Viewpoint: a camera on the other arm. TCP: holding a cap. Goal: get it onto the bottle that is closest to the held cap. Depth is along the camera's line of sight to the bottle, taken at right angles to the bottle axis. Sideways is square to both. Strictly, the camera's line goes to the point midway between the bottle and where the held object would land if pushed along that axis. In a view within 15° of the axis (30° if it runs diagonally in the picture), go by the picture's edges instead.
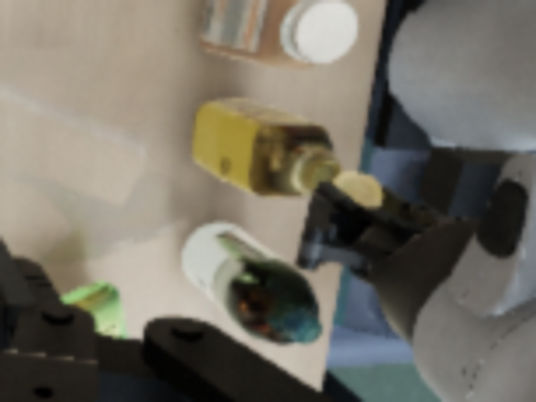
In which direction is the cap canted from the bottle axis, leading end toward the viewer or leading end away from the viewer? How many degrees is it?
Unclear from this view: somewhere between 1 degree away and 32 degrees away. I'd look again from closer, or from another side.
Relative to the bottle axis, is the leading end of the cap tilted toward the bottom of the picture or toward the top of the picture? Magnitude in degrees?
Can't tell exactly from this view: probably between 18 degrees up and 13 degrees down. A closer look or another angle would help.
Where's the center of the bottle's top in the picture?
(327, 178)
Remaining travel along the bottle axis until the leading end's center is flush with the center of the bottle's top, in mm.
Hard to tell at this size: probably 15 to 76 mm. A closer look would settle it.
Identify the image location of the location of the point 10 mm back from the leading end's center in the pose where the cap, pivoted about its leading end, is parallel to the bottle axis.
(359, 197)
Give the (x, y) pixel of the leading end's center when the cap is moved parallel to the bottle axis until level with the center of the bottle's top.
(326, 182)
